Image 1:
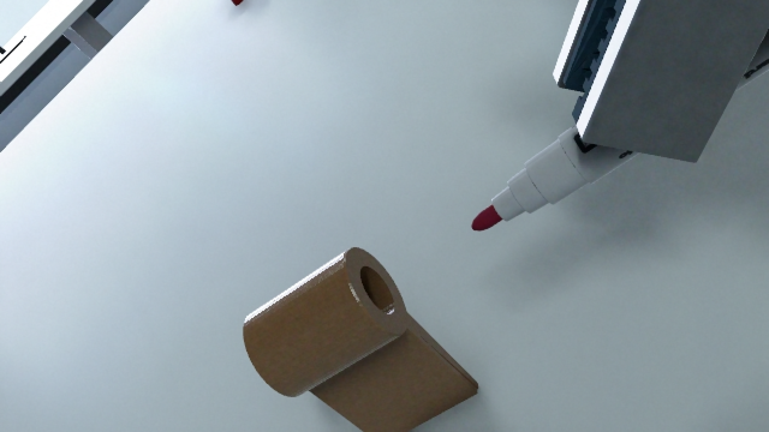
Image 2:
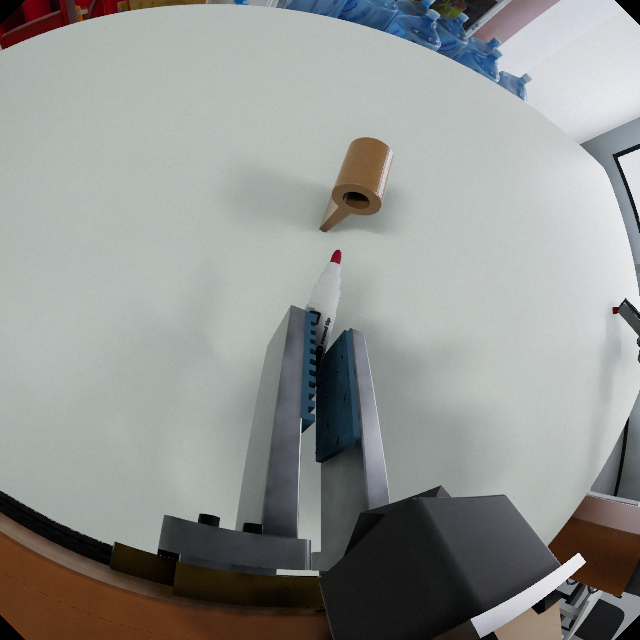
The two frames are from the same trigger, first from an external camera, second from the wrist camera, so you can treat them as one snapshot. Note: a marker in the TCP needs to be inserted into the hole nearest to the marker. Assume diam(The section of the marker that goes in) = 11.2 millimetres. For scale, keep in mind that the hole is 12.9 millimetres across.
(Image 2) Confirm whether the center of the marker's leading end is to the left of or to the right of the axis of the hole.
left
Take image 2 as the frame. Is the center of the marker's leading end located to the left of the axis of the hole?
yes
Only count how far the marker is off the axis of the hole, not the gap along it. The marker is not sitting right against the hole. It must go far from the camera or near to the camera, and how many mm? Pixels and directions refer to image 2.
Far from the camera, by 1.6 mm.
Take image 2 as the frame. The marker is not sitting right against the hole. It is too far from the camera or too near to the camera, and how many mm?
Too near to the camera, by 1.6 mm.
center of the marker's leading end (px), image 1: [472, 228]
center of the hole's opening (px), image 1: [377, 289]
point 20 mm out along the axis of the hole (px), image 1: [446, 246]
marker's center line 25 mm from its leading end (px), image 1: [567, 165]
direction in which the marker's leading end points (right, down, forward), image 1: [-0.76, 0.54, 0.35]
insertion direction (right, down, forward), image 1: [-0.78, 0.52, 0.34]
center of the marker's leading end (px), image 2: [338, 250]
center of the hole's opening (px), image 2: [356, 200]
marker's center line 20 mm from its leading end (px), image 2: [325, 293]
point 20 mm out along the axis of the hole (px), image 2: [345, 236]
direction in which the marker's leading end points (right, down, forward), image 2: [0.28, -0.93, 0.23]
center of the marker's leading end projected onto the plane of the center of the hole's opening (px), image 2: [355, 198]
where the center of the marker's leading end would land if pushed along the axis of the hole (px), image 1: [374, 290]
